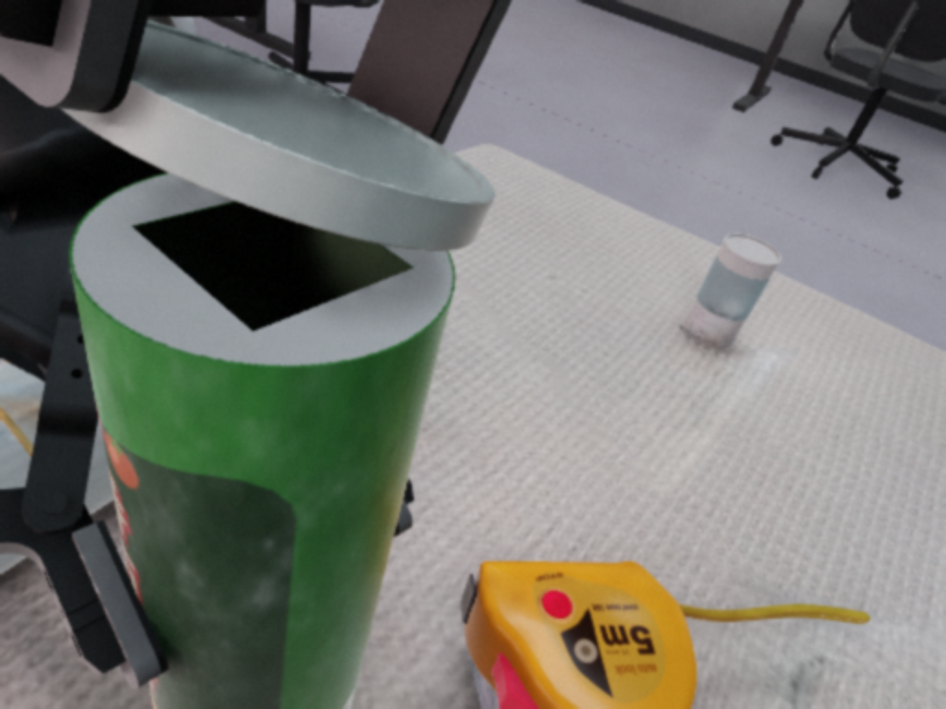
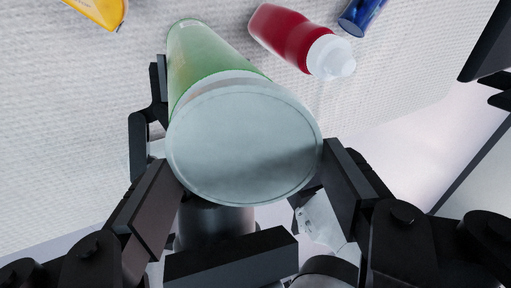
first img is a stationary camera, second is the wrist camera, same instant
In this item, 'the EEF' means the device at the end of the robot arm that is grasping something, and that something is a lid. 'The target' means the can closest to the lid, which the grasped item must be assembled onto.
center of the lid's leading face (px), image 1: (283, 150)
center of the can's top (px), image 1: (278, 245)
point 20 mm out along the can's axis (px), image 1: (281, 140)
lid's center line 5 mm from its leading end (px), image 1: (292, 121)
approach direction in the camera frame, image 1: [-0.20, 0.76, 0.62]
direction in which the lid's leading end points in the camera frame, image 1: [-0.40, 0.83, 0.37]
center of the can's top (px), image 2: (233, 130)
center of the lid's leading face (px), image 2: (245, 149)
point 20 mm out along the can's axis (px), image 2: (245, 152)
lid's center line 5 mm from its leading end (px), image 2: (245, 155)
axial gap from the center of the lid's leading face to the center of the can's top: 18.9 mm
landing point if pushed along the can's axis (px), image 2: (234, 128)
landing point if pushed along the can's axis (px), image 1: (279, 249)

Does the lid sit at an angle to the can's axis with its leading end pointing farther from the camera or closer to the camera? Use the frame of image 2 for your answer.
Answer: farther

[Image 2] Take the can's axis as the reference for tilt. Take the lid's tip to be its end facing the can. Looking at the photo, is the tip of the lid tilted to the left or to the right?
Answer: To the right.

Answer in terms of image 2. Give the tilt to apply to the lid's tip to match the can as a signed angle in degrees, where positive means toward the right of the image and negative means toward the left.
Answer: -17°

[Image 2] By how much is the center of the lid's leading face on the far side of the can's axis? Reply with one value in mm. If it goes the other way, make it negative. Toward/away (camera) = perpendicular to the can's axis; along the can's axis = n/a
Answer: -1.0
